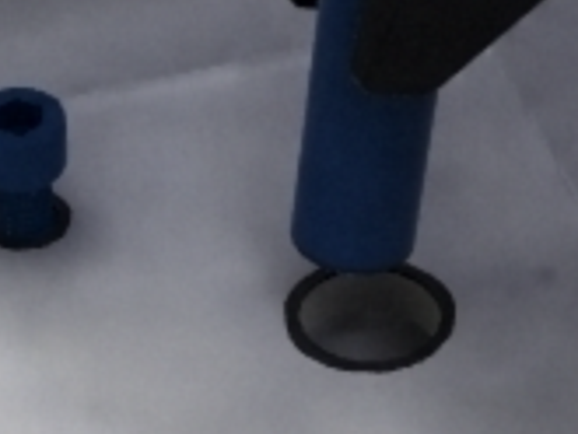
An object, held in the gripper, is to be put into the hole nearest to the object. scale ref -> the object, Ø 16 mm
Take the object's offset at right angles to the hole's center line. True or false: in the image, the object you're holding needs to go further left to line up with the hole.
False
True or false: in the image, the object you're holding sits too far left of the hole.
True
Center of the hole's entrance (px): (369, 313)
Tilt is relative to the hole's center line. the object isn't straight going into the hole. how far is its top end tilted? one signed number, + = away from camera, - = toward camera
+3°
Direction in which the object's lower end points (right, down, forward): [-0.02, 0.75, 0.66]
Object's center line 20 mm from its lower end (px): (369, 113)
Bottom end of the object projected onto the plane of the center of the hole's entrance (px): (351, 297)
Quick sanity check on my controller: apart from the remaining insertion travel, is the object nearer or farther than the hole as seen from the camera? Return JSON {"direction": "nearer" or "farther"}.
{"direction": "farther"}
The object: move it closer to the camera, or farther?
Closer
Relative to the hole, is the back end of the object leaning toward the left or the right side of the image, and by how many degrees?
Toward the right side, 5 degrees
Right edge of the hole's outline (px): (441, 314)
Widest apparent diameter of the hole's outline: 142 px
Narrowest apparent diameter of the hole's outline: 95 px
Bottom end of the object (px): (352, 238)
